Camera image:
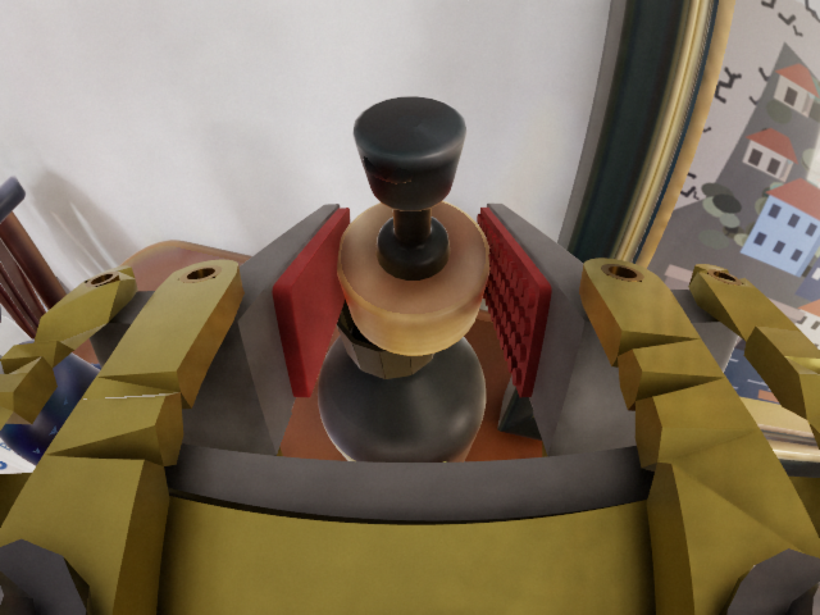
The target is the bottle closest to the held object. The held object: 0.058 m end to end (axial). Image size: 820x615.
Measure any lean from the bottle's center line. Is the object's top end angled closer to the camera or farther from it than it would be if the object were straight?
It's angled closer to the camera.
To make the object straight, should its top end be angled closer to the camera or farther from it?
It should be angled farther from the camera.
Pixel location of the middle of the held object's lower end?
(414, 296)
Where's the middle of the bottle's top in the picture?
(386, 303)
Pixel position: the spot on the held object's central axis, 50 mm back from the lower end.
(410, 157)
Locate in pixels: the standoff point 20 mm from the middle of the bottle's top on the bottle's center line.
(379, 257)
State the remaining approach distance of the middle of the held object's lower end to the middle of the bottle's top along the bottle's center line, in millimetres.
3.4 mm
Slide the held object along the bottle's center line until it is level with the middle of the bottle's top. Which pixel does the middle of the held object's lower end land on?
(414, 302)
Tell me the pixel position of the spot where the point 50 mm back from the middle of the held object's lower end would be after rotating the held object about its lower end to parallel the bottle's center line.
(405, 140)
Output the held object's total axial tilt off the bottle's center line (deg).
7°
